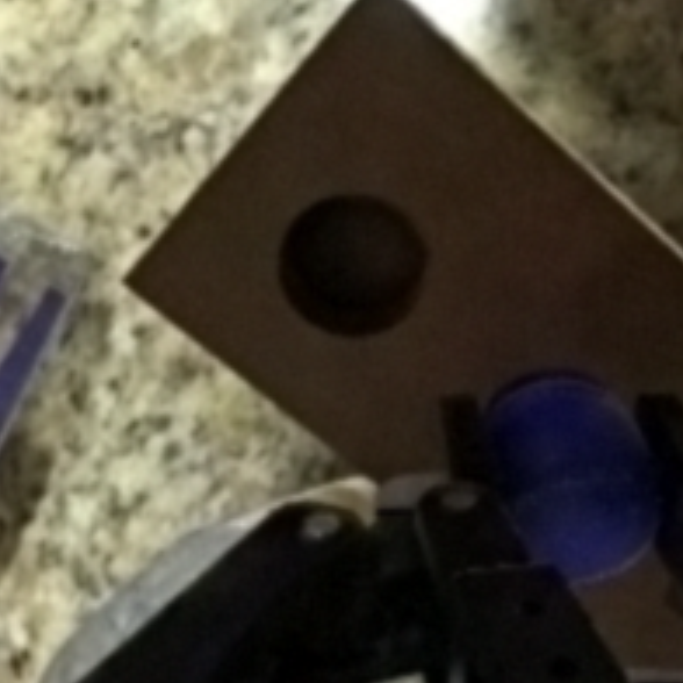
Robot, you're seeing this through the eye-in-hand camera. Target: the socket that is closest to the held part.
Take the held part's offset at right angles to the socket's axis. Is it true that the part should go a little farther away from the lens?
Yes
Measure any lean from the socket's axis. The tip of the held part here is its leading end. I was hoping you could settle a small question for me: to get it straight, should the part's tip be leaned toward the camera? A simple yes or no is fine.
No
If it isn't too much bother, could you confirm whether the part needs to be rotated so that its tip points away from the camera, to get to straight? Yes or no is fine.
Yes
